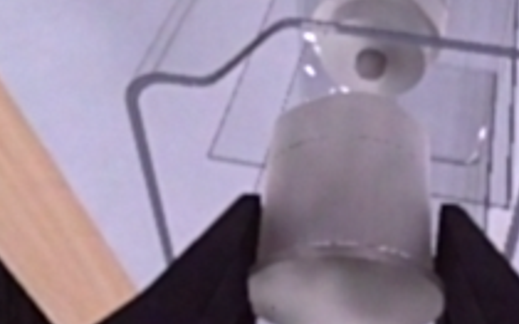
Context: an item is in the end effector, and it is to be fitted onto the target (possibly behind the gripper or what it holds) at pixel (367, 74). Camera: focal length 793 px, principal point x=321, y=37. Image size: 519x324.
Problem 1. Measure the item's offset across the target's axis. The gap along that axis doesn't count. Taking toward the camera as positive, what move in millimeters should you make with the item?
-3 mm
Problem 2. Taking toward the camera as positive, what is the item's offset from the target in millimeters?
3 mm
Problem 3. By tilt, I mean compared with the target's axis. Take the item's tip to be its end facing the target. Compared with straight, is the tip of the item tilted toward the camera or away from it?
The tip is tilted 4° toward the camera.
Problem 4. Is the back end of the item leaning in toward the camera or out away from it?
away
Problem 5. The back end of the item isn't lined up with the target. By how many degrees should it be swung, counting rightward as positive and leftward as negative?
-10°
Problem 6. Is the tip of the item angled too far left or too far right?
Too far left
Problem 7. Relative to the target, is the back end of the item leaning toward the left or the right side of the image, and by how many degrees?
Toward the right side, 10 degrees
